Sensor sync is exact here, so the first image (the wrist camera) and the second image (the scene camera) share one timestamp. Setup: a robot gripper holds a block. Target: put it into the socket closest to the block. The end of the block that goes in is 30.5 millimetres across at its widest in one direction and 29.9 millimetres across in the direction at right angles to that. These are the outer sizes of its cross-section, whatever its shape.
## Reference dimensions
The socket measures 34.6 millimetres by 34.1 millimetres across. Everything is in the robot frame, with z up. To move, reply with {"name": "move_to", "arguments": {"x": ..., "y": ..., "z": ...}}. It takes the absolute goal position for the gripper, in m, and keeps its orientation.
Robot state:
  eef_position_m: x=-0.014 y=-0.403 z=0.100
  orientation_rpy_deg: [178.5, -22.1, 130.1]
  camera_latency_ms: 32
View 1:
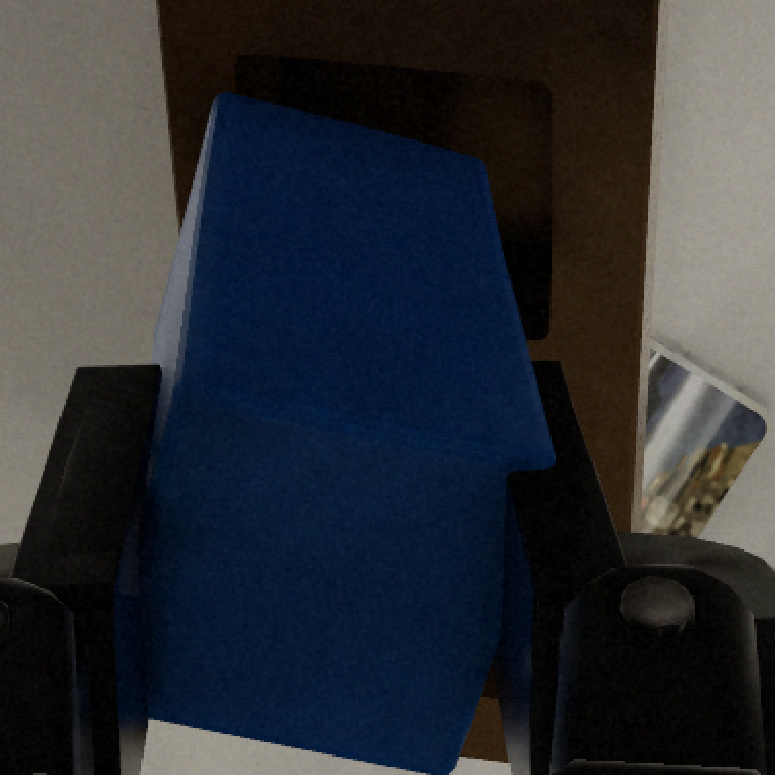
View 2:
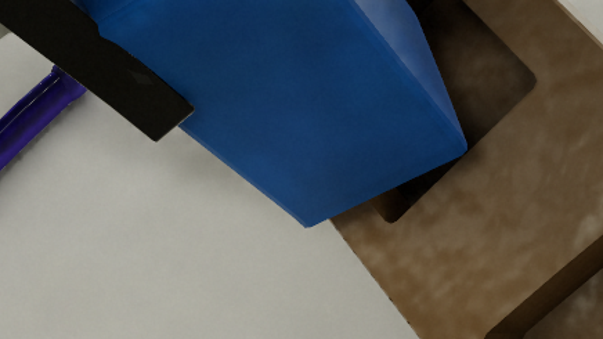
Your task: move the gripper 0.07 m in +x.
{"name": "move_to", "arguments": {"x": 0.056, "y": -0.403, "z": 0.100}}
